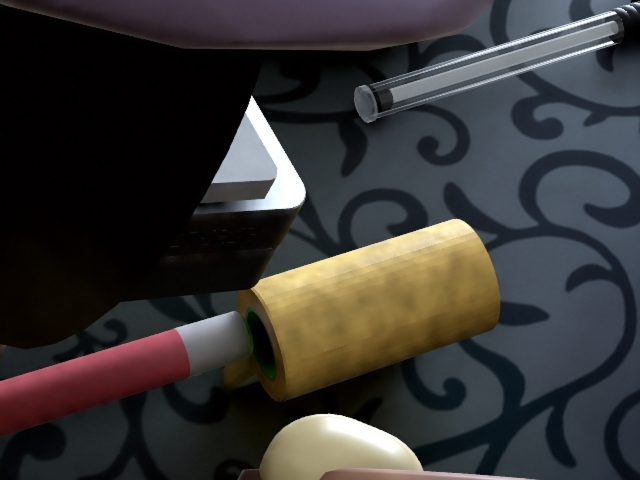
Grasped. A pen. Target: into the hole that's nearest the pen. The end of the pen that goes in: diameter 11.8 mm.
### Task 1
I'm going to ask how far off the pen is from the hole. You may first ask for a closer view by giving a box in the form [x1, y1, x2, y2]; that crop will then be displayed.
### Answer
[30, 160, 300, 430]
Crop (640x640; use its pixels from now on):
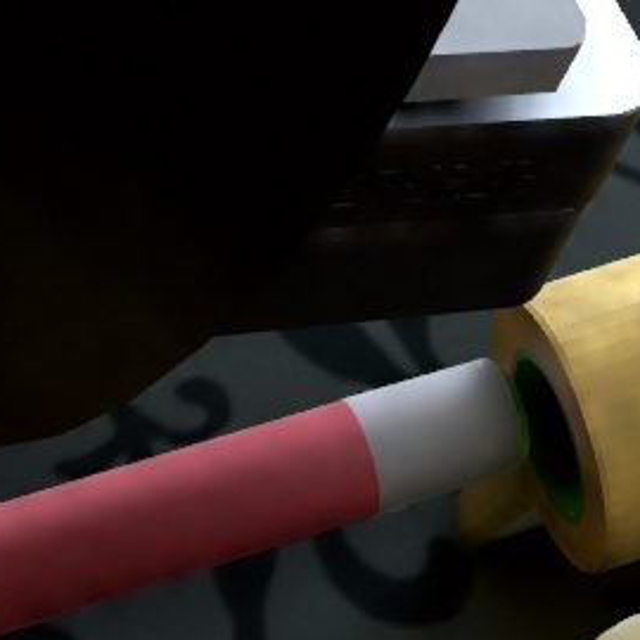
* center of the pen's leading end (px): x=510, y=410
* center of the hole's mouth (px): x=547, y=435
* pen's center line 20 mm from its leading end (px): x=317, y=470
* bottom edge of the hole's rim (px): x=572, y=514
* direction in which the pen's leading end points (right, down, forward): [0.90, -0.26, 0.35]
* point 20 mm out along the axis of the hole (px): x=350, y=500
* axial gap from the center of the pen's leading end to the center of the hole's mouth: 0.3 mm
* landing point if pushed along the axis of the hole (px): x=512, y=409

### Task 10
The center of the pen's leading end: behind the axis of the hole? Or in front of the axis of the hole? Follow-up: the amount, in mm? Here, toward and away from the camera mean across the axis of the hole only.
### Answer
8.8 mm behind

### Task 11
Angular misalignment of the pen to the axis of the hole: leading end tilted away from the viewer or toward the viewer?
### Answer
away
